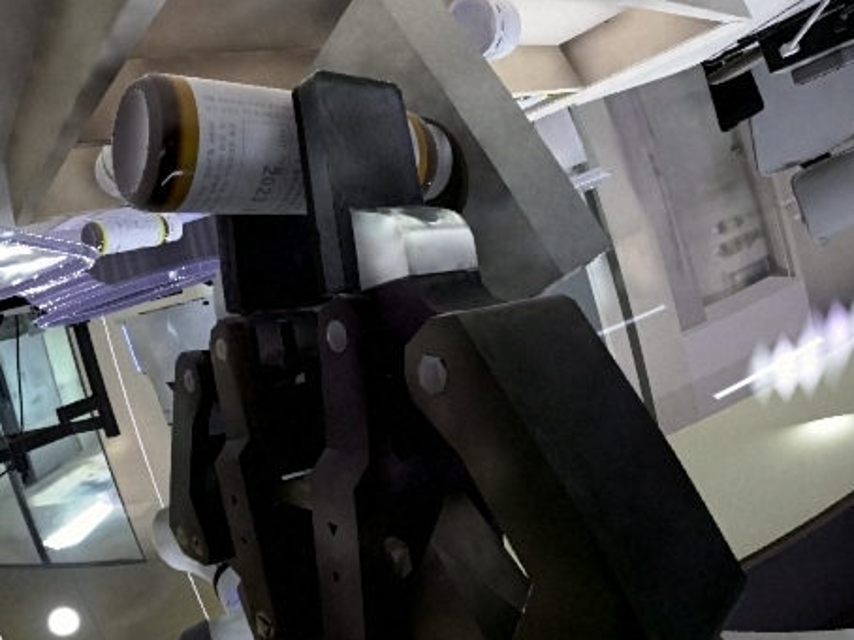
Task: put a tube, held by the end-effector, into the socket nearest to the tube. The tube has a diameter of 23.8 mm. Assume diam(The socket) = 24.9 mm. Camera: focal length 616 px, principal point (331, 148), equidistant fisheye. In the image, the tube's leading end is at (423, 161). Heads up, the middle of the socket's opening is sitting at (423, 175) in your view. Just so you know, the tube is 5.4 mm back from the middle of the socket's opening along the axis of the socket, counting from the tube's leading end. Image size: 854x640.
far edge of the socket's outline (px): (390, 182)
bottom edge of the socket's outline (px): (433, 224)
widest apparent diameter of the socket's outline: 100 px
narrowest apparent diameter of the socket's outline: 72 px
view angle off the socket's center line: 44 degrees
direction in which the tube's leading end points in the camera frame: [0.78, 0.06, 0.62]
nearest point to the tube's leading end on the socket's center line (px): (408, 178)
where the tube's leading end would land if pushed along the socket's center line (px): (438, 158)
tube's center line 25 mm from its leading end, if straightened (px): (341, 178)
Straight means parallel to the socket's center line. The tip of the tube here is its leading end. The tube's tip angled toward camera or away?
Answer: away
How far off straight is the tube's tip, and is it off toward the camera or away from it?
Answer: 2°, away from the camera
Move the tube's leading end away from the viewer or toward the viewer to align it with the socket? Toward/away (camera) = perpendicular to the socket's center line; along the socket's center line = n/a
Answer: away
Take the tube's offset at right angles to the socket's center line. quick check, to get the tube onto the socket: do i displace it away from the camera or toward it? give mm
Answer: away from the camera, 6.1 mm
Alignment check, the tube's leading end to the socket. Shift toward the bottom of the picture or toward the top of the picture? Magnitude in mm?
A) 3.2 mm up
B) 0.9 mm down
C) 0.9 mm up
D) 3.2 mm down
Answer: D
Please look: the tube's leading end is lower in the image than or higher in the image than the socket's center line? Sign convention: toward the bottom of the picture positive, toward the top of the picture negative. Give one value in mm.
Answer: -3.2
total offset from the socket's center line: 6.9 mm
